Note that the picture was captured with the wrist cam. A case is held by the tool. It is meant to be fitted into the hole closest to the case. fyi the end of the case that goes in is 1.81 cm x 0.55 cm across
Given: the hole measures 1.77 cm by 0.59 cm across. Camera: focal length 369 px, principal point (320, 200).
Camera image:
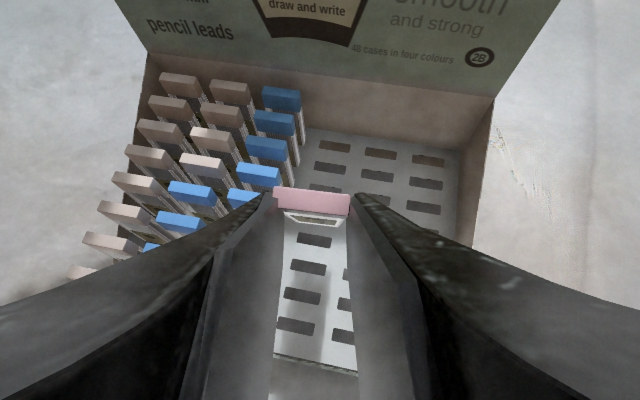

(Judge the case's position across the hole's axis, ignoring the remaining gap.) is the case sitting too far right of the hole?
yes

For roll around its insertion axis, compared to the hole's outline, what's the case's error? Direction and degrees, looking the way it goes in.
Counterclockwise 4°

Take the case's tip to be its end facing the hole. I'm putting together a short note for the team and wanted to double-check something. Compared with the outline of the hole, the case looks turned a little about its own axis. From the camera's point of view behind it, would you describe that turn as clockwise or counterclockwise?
Counterclockwise

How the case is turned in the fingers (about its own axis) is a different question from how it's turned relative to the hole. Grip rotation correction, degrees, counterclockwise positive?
+7°

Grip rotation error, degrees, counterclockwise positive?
-7°

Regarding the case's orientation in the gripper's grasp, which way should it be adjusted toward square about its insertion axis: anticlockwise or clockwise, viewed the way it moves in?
Anticlockwise

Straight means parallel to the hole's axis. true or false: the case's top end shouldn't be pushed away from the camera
false

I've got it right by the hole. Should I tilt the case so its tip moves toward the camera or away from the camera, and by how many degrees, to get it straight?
Tip toward the camera, 17°

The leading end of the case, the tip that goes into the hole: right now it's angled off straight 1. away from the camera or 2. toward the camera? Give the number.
1
